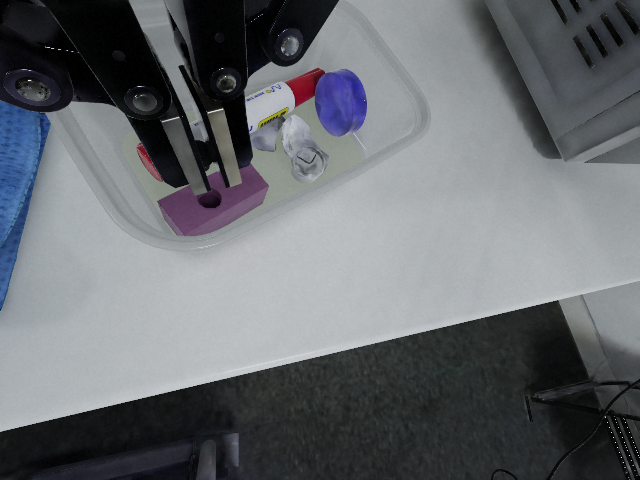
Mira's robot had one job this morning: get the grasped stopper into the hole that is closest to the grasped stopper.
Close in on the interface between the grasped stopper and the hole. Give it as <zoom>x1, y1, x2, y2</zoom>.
<zoom>150, 120, 250, 220</zoom>
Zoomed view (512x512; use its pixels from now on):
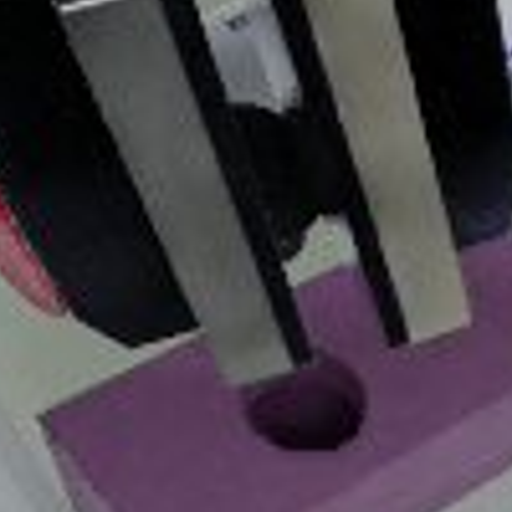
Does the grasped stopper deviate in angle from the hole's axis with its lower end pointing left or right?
right
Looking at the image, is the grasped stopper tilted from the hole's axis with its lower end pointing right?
yes
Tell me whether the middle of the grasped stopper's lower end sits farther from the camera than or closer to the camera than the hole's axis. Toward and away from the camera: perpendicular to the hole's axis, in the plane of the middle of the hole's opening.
farther
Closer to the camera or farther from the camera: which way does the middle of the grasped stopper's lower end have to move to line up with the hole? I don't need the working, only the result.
closer
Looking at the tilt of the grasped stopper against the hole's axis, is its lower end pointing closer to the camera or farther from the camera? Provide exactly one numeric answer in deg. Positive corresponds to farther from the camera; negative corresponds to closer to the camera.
+3
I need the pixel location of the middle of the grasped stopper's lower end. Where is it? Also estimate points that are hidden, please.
(267, 237)
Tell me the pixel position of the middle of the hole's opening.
(303, 399)
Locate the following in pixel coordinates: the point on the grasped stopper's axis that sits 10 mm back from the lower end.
(250, 170)
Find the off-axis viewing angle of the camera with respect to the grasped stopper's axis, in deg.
30
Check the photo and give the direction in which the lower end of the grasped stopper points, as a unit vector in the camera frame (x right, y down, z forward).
[-0.26, 0.27, 0.93]
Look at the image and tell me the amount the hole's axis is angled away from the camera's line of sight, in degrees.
26
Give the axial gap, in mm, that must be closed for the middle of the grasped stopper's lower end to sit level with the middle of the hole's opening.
19.9 mm
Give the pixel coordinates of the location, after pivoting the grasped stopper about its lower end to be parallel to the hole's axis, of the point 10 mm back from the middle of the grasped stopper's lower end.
(263, 165)
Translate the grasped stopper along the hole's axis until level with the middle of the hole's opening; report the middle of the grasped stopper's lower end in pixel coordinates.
(273, 354)
